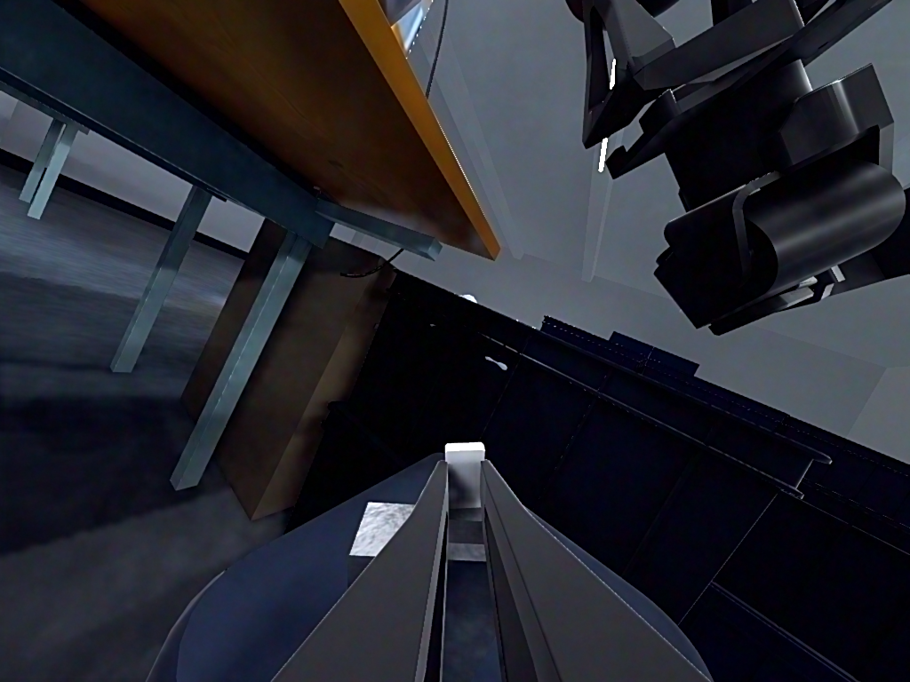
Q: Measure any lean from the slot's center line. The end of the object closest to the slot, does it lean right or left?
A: It leans right.

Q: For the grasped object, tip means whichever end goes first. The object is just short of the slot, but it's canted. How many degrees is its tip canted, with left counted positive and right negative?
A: -5°

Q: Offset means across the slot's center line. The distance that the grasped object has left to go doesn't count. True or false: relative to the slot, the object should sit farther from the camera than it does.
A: False

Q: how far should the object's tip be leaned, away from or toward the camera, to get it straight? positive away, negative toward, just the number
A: -6°
